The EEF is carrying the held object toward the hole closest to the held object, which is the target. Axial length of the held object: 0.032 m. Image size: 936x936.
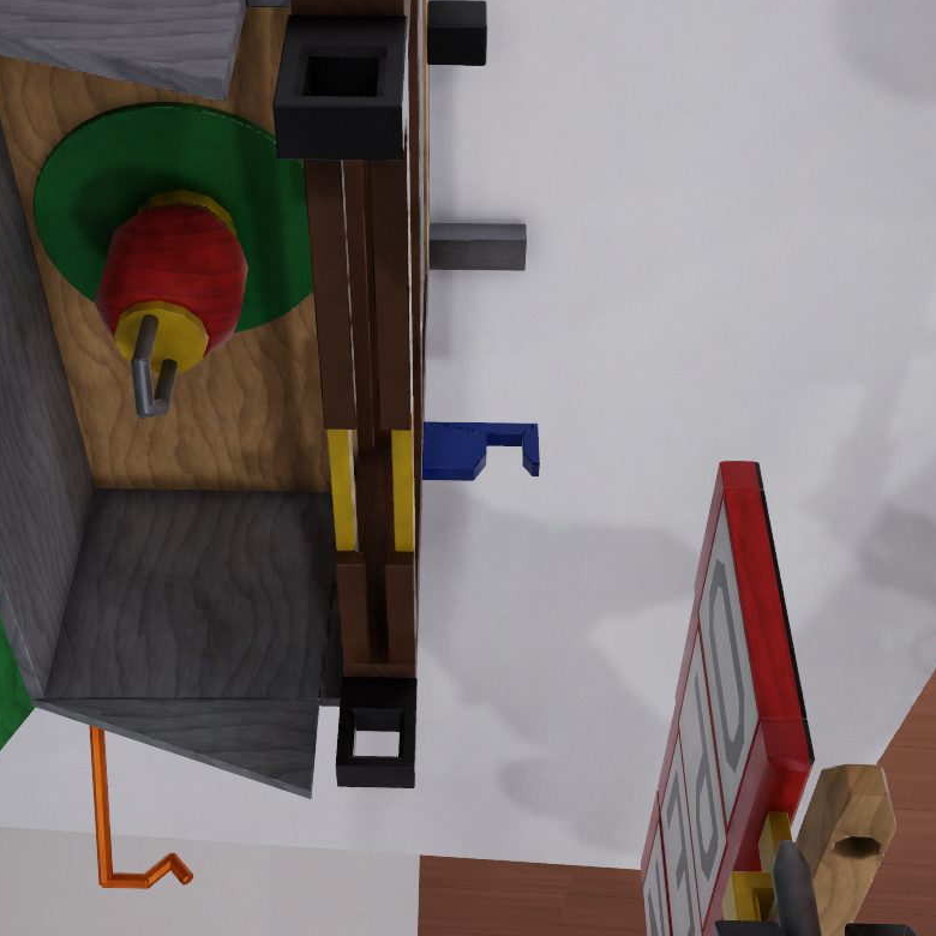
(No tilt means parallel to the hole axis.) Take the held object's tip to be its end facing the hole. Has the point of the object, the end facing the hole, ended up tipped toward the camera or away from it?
Toward the camera

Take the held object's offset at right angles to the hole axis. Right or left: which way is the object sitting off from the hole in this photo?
left

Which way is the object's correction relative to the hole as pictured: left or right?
Right

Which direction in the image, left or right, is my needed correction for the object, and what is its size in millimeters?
Right, 9 mm

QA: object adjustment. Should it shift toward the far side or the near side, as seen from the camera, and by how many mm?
Far side, 7 mm
